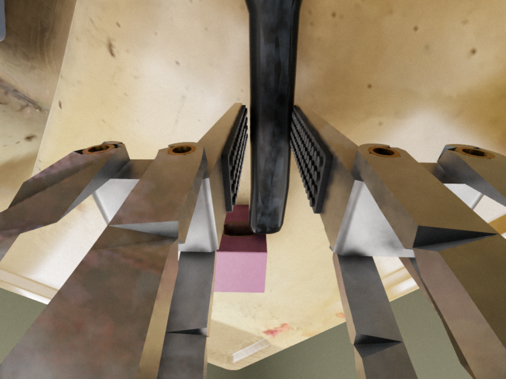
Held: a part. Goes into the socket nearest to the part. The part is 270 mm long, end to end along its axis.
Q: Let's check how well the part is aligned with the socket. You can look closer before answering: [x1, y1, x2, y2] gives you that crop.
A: [180, 100, 340, 260]
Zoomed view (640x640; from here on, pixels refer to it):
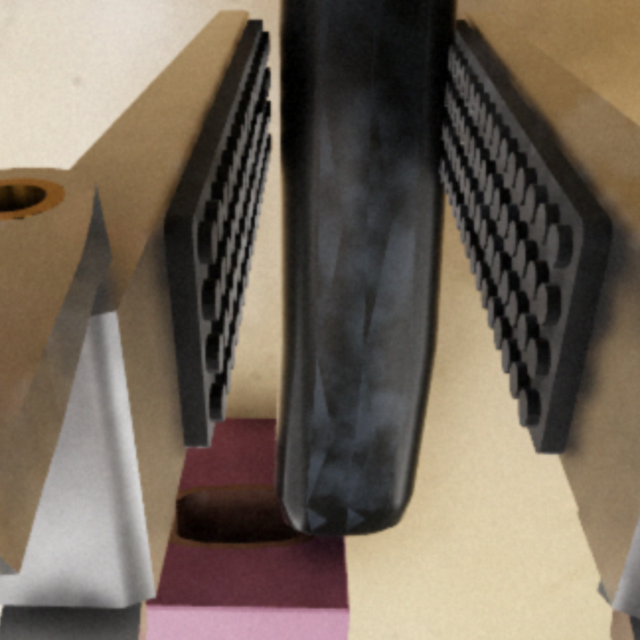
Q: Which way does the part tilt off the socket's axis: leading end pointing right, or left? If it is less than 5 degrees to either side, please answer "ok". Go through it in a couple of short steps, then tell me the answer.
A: Leading end at (341, 522)
50 mm back along its center line: (350, 286)
If it were straight, that would be at (356, 288)
The difference has a component of 5.2 px left
At about 6.23 px/mm, that's 5.2 / 6.23 = 0.8 mm
Its rear end leans asin(0.8 / 50) = 1° that way, so its leading end points right
=> ok
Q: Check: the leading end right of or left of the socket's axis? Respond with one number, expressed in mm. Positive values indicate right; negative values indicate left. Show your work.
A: Leading end at (341, 522), socket at (240, 514)
Gap along the axis ≈ 1.6 mm
Pushed straight in, it lands at (341, 528)
Its miss has a component of 101.1 px right
Scale that way ≈ 5.14 px/mm
Offset = 101.1 / 5.14 = 19.7 mm
=> +19.7
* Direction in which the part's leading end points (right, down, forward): [0.00, 0.86, 0.51]
